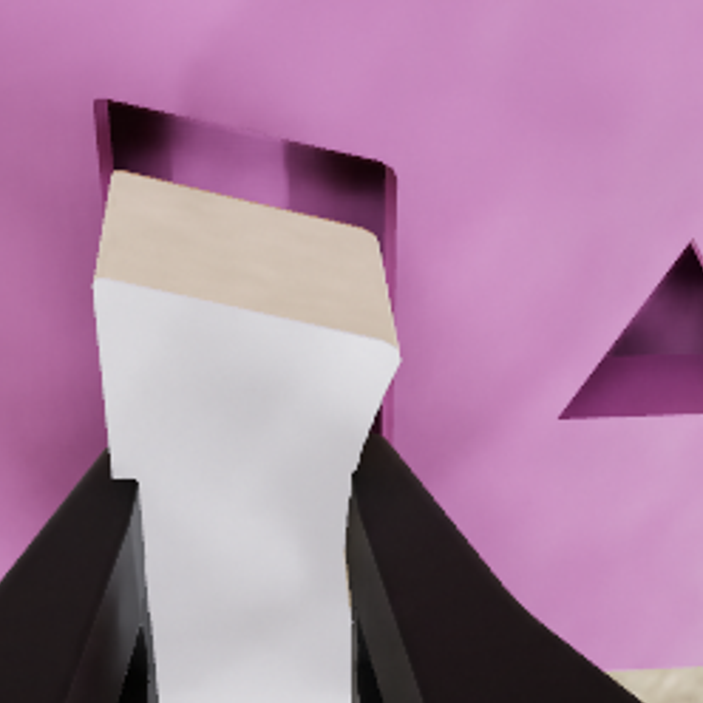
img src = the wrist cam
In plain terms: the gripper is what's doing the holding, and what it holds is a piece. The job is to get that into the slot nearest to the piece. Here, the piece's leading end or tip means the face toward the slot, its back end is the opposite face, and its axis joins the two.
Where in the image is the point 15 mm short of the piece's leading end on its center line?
(259, 534)

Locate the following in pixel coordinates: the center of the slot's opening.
(257, 373)

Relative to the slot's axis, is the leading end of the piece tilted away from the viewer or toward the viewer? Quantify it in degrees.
0 degrees

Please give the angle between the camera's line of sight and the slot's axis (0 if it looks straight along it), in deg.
31 degrees

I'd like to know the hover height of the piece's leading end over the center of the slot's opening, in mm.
5.2 mm

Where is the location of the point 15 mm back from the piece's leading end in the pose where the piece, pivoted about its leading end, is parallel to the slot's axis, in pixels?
(259, 533)

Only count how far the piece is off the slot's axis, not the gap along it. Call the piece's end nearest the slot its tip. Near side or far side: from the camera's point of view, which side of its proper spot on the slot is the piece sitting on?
Far side

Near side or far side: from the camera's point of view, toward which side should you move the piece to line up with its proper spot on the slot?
Near side

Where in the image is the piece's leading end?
(256, 426)
